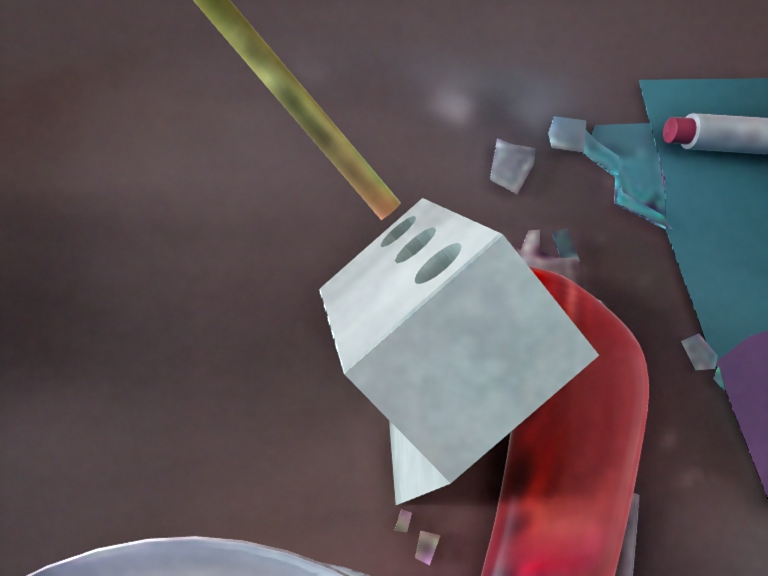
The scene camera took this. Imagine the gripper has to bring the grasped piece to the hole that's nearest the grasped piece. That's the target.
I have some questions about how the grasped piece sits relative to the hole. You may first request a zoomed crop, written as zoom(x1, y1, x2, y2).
zoom(270, 70, 490, 290)
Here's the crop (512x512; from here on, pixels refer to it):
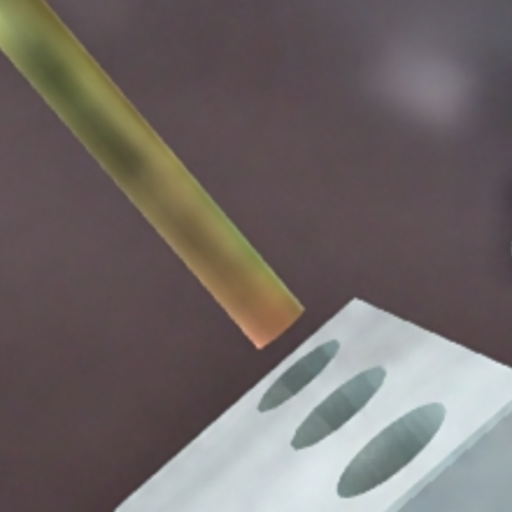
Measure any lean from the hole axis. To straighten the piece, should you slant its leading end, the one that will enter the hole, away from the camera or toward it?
away
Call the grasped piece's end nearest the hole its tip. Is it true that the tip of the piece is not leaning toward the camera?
No
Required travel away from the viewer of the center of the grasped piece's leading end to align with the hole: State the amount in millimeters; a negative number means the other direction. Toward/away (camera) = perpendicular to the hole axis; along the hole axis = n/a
-4.6
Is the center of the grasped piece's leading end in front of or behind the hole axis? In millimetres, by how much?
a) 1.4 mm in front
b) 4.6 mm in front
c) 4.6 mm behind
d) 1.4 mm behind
c
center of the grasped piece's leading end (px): (280, 328)
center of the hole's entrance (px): (338, 407)
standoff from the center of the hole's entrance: 8.5 mm
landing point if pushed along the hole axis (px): (336, 393)
